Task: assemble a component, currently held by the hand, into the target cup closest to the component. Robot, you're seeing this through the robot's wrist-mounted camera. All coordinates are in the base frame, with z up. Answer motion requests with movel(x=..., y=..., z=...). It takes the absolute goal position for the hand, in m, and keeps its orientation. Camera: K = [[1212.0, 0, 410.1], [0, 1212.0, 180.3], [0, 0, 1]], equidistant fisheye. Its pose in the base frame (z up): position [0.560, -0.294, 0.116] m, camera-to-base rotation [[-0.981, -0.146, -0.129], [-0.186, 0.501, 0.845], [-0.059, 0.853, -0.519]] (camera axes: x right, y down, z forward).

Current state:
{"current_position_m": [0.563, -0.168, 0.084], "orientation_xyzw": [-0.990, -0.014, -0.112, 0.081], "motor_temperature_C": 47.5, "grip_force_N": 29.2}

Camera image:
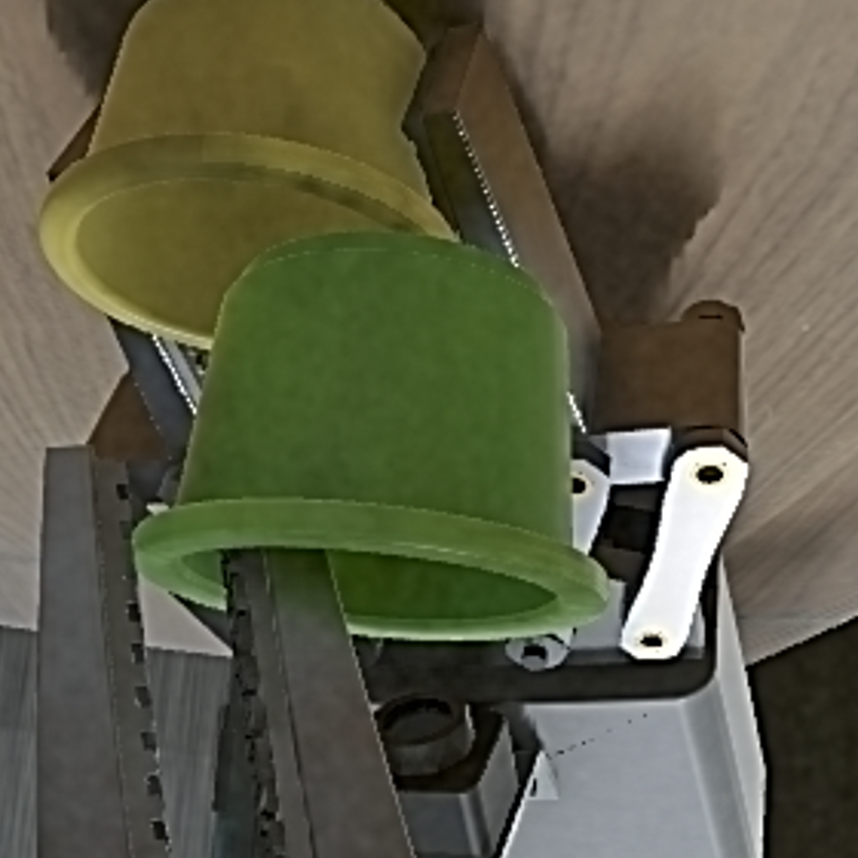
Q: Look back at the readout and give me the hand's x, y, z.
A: [0.563, -0.168, 0.084]
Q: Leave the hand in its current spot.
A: movel(x=0.563, y=-0.168, z=0.084)
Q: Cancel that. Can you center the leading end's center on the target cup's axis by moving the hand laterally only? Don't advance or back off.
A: movel(x=0.580, y=-0.153, z=0.084)
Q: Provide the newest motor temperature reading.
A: 47.5 C
